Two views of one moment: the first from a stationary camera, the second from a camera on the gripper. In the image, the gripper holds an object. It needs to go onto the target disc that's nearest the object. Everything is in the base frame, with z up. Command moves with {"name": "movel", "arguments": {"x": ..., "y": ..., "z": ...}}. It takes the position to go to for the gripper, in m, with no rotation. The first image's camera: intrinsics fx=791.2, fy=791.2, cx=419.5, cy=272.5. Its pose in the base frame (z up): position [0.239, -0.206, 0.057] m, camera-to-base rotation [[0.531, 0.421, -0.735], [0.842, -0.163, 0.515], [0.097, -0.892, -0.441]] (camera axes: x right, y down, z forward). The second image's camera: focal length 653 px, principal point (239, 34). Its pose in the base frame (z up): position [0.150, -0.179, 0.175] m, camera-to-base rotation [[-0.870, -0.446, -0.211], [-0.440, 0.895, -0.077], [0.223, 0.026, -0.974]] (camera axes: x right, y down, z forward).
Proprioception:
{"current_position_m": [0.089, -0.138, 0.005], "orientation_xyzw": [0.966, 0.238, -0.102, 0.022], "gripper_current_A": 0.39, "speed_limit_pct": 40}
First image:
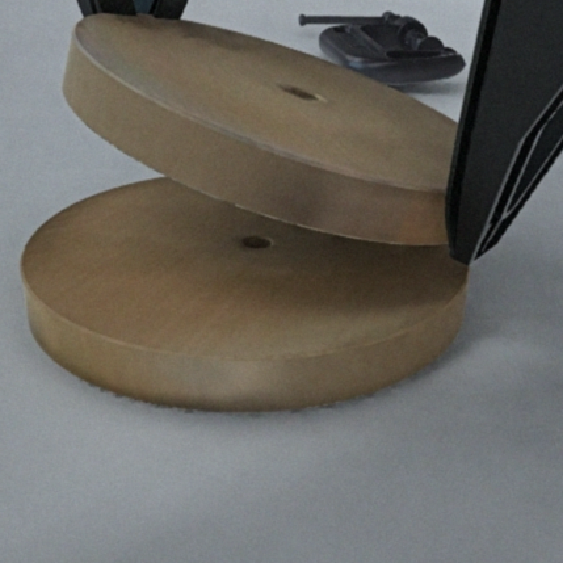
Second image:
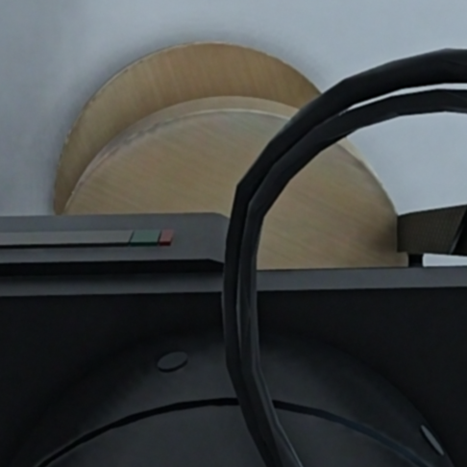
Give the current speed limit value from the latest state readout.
40%
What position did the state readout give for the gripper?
[0.089, -0.138, 0.005]
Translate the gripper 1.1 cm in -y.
{"name": "movel", "arguments": {"x": 0.089, "y": -0.149, "z": 0.005}}
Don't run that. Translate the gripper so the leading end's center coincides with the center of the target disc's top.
{"name": "movel", "arguments": {"x": 0.095, "y": -0.148, "z": -0.014}}
